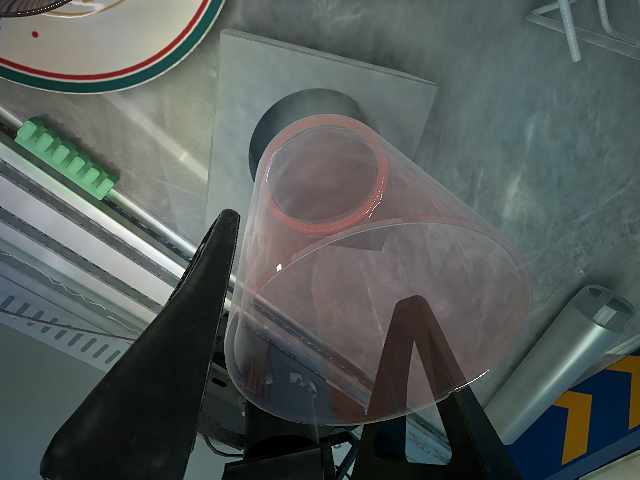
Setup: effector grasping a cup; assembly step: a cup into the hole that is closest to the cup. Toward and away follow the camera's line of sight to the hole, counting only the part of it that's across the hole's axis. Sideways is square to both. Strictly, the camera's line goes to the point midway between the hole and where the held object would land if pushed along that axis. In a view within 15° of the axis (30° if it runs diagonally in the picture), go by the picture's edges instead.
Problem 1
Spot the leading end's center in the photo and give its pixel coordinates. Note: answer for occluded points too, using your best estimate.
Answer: (323, 179)
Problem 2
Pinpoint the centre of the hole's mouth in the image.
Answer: (317, 160)
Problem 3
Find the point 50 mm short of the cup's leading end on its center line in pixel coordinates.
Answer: (347, 244)
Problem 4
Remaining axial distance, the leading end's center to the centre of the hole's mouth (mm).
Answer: 24 mm
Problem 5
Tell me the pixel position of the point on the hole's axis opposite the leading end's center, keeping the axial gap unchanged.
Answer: (324, 177)
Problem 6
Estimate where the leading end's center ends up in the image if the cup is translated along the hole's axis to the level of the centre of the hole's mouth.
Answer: (316, 162)
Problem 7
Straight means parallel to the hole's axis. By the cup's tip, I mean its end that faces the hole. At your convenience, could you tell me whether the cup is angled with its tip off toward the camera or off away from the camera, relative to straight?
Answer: Toward
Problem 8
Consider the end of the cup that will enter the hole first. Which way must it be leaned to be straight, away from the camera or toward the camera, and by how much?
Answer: Away from the camera, 6°
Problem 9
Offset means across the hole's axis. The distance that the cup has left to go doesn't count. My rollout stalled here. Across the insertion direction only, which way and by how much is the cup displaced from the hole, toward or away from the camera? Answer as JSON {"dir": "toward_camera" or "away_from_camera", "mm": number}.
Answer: {"dir": "away_from_camera", "mm": 1}
